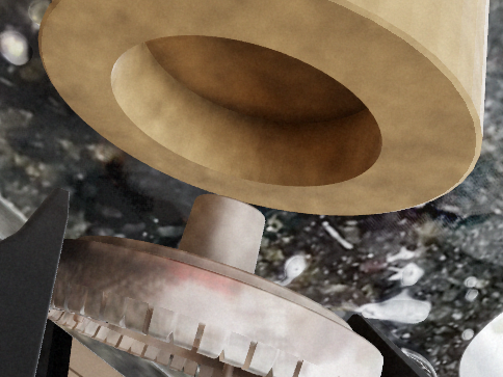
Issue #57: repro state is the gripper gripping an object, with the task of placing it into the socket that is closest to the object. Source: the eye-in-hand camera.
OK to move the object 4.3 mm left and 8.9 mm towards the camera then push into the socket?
Yes. It's already straight, so go ahead.
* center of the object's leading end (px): (230, 209)
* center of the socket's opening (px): (238, 122)
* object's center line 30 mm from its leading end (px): (197, 326)
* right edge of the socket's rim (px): (374, 163)
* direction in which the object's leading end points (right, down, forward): [0.30, -0.82, 0.48]
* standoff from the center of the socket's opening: 20.6 mm
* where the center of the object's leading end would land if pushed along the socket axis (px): (249, 141)
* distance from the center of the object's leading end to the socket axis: 9.8 mm
